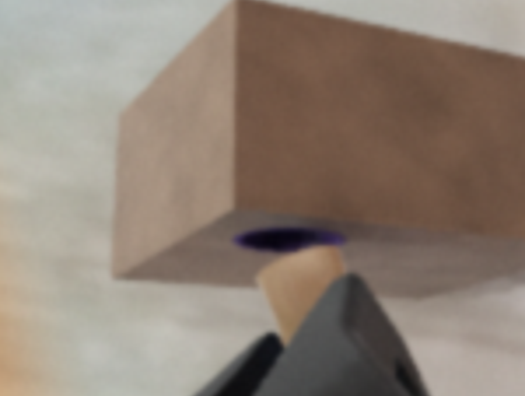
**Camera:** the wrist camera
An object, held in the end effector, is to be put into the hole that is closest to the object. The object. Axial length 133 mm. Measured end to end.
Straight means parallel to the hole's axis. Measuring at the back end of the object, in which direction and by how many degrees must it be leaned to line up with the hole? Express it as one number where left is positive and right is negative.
+19°

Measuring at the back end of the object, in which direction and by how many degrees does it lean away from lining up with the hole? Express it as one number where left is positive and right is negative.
-19°

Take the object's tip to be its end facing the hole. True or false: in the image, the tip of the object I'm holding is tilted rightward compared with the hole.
False

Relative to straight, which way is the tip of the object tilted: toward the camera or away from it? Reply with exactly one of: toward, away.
away

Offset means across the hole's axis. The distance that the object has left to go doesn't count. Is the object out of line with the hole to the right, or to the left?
right

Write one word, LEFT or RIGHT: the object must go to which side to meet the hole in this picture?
LEFT

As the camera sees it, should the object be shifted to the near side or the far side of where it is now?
the far side
